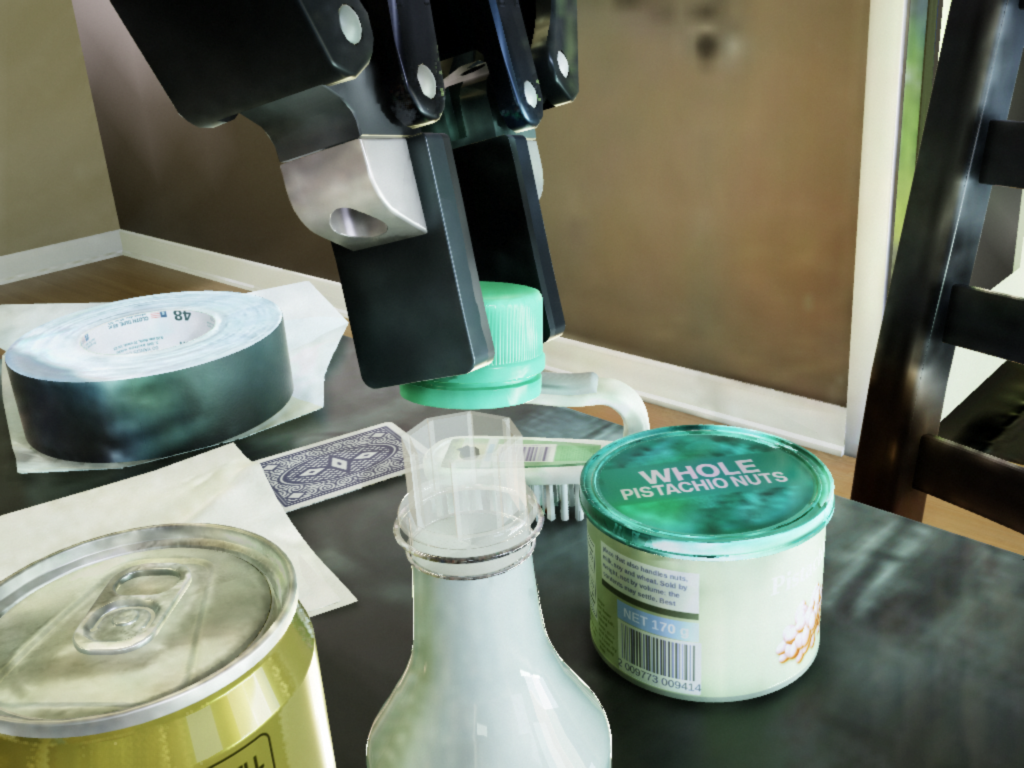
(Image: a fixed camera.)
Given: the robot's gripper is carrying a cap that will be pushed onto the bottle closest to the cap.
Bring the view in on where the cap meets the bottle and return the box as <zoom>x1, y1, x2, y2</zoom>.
<zoom>310, 290, 590, 570</zoom>
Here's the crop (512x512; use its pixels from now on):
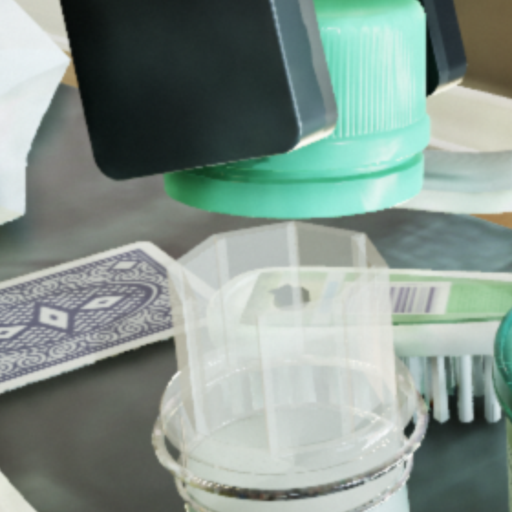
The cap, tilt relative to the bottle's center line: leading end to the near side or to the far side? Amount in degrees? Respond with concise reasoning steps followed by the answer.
If it were straight, the cap would be seen about 67° from end-on
It's seen about 76° from end-on
Its top leans 76 - 67 = 9° to the far side, so its leading end points to the near side
Final answer: 9 deg to the near side
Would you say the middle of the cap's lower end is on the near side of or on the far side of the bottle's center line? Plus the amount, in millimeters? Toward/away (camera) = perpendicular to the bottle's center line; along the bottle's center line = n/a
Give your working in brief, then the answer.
Leading end at (293, 186), bottle at (276, 266)
Gap along the axis ≈ 4.9 mm
Pushed straight on, it lands at (297, 233)
Its miss has a component of 31.7 px to the far side
Scale that way ≈ 4.34 px/mm
Offset = 31.7 / 4.34 = 7.3 mm
Final answer: 7.3 mm to the far side
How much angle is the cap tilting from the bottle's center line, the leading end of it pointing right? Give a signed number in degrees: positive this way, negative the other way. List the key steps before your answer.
Leading end at (293, 186)
10 mm back along its center line: (292, 85)
If it were straight, that would be at (285, 89)
The difference has a component of 8.0 px right
At about 10.52 px/mm, that's 8.0 / 10.52 = 0.8 mm
Its top leans asin(0.8 / 10) = 5° that way, so its leading end points left
Final answer: -5
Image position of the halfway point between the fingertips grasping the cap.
(297, 131)
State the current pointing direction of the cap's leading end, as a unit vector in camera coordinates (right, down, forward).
[0.00, 0.97, 0.23]
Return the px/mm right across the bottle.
10.6
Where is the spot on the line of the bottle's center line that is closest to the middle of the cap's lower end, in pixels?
(272, 218)
